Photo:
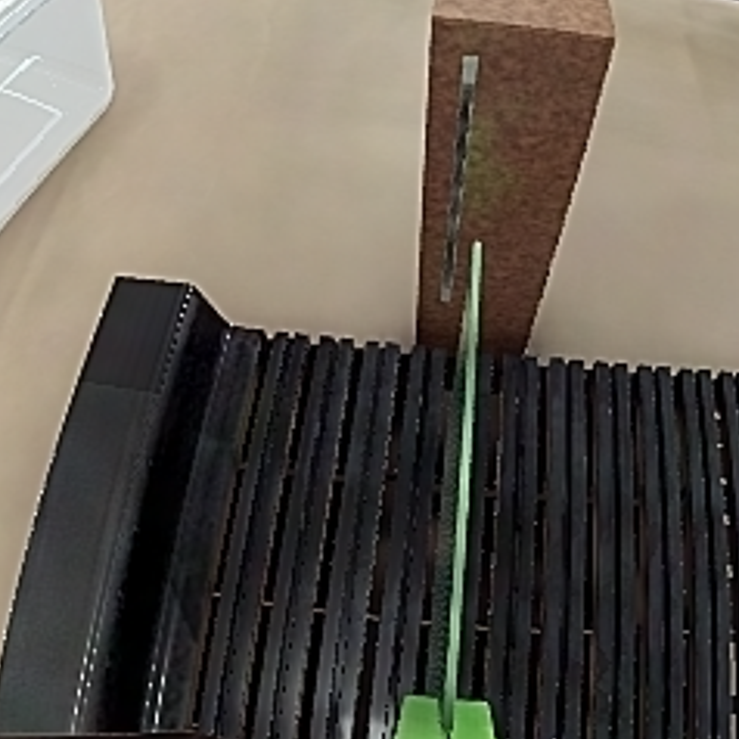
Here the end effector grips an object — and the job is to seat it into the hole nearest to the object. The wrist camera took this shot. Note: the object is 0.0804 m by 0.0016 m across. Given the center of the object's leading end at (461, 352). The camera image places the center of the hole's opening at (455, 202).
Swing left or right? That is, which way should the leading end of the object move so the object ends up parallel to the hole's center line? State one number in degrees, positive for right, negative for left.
0.3
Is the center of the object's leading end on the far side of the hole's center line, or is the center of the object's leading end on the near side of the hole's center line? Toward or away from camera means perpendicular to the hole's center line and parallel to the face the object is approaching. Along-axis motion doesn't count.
Far side
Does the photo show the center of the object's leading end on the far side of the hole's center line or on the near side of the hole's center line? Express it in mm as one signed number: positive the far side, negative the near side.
22.2
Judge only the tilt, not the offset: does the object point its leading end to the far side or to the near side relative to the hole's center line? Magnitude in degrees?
Far side, 9.1°
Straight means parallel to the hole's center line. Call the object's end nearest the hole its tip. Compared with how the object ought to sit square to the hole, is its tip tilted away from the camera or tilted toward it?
Away from the camera
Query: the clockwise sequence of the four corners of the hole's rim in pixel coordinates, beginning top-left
(462, 82), (474, 83), (450, 288), (442, 288)
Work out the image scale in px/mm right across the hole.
3.7
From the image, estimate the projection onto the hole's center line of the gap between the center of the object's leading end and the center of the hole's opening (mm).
33.2 mm
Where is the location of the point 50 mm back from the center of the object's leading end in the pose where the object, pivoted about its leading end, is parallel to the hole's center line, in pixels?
(446, 536)
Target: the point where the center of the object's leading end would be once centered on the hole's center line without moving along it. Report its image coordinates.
(446, 305)
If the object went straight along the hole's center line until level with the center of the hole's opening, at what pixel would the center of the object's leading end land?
(468, 254)
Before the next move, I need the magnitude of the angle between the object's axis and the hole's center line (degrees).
9.1°
